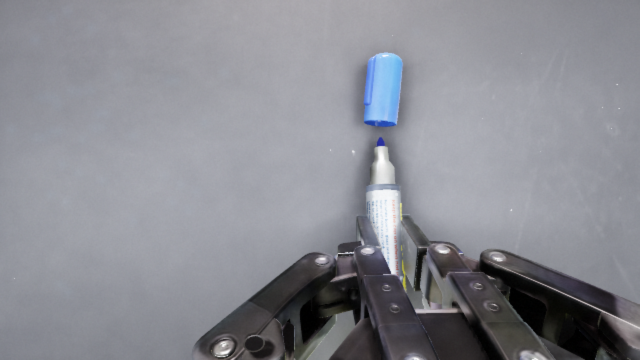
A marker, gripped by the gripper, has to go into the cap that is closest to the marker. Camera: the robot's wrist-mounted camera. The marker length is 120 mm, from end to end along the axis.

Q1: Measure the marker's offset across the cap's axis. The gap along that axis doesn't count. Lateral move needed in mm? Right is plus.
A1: -0.9 mm
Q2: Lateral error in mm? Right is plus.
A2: 0.9 mm
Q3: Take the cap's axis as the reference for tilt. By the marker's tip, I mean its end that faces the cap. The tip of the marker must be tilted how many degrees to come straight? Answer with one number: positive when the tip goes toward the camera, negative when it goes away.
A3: +11.2°
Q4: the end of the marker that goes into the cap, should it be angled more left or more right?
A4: right
